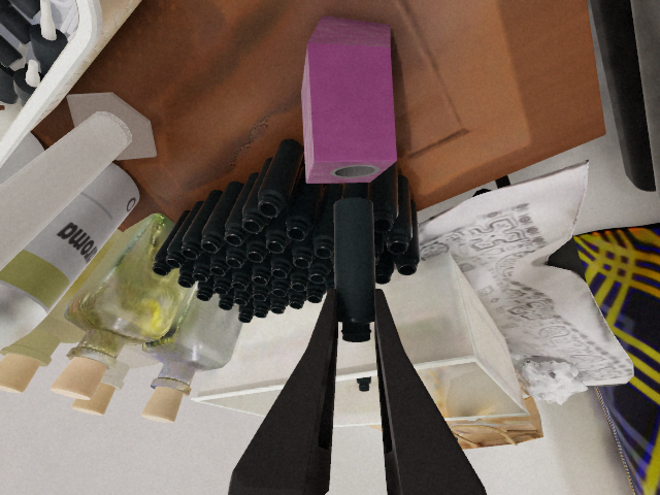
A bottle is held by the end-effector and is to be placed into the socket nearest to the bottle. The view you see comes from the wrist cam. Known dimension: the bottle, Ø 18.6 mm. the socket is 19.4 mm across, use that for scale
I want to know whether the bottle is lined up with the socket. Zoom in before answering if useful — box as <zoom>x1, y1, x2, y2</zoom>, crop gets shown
<zoom>200, 110, 450, 360</zoom>
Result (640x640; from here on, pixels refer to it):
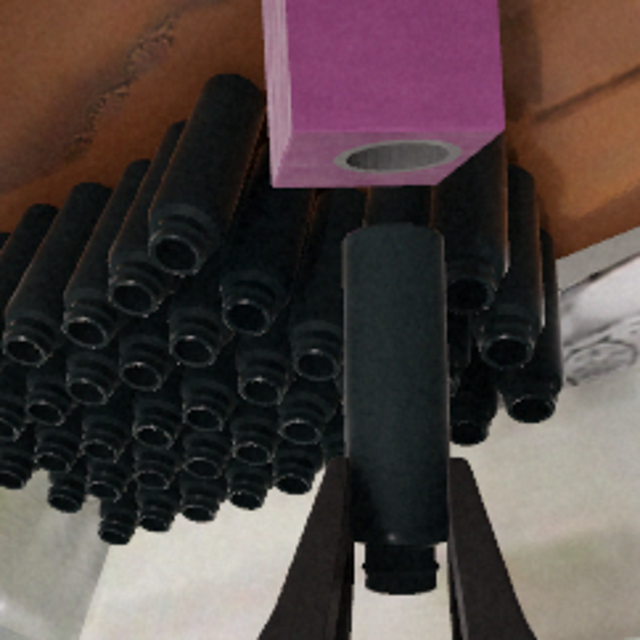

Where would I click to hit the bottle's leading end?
[393, 236]

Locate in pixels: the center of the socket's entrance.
[397, 157]

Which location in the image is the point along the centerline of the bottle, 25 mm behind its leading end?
[396, 369]

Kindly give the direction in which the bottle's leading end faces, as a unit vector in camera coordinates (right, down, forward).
[-0.01, -0.99, 0.15]

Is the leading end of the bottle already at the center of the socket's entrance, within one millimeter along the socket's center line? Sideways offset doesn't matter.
No

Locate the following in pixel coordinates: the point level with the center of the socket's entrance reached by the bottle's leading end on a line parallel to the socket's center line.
[388, 155]

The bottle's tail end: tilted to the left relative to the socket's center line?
Yes

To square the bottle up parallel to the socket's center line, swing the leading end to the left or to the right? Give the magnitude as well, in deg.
2° left

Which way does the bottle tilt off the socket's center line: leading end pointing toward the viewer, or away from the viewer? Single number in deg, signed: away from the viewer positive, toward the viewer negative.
+8

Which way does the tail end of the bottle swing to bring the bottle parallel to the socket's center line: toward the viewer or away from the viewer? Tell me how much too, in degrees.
8° away
